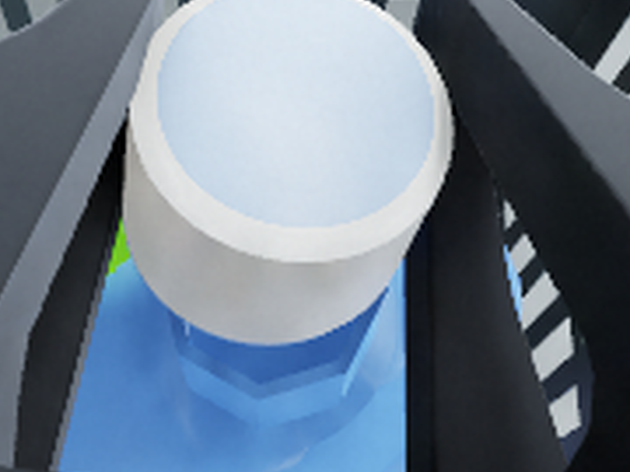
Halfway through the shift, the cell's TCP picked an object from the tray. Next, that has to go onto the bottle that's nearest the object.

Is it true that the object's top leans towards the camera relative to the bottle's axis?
no

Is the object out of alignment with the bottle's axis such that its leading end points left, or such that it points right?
left

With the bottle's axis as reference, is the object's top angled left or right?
right

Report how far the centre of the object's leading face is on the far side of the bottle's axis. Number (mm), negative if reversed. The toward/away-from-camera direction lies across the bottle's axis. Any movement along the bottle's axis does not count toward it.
+6.0

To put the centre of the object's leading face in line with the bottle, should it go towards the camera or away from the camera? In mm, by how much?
towards, 6.0 mm
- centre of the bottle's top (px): [272, 277]
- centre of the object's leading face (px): [265, 206]
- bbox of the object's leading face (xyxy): [121, 84, 403, 348]
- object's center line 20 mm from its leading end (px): [295, 106]
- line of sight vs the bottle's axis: 15°
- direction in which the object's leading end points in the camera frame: [-0.18, 0.64, 0.75]
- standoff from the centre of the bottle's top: 5.2 mm
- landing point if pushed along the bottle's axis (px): [266, 222]
